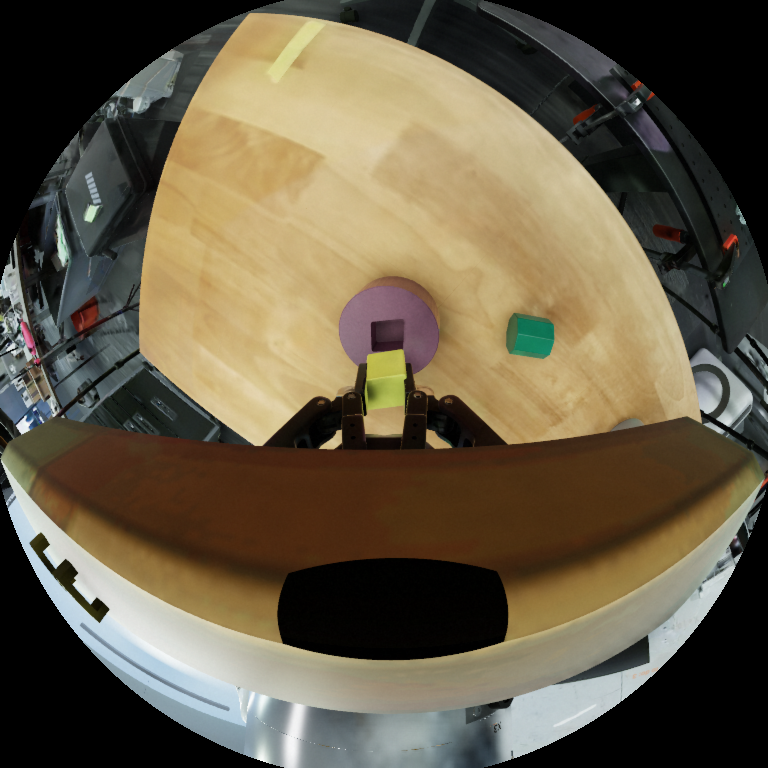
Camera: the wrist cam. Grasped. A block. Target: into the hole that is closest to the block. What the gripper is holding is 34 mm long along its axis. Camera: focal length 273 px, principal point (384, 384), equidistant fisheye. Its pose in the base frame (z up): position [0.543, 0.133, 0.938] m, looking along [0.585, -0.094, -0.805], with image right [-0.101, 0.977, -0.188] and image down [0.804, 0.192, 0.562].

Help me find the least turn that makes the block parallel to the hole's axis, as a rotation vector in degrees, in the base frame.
[11, -1, 0]
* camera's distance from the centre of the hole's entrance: 24.5 cm
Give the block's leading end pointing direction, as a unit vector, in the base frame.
[-0.01, -0.18, -0.98]
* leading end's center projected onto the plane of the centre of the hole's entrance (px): (392, 347)
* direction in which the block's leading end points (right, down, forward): [0.01, -0.60, 0.80]
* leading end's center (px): (385, 366)
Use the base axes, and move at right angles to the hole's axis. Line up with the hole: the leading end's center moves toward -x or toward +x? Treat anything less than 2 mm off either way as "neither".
-x
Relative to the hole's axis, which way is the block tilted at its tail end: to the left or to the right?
right
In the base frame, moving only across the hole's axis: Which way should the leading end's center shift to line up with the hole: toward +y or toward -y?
-y
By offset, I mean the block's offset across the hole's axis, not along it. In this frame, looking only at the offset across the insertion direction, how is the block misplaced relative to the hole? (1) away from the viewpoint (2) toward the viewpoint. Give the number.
1
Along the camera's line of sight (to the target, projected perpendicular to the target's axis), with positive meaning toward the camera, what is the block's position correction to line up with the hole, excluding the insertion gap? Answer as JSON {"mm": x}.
{"mm": 8.7}
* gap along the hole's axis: 34.8 mm
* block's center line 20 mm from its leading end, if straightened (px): (380, 380)
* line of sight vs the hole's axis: 27°
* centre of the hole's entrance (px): (387, 335)
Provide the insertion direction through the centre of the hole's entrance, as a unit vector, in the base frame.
[0.00, 0.00, -1.00]
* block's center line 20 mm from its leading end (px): (385, 381)
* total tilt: 11°
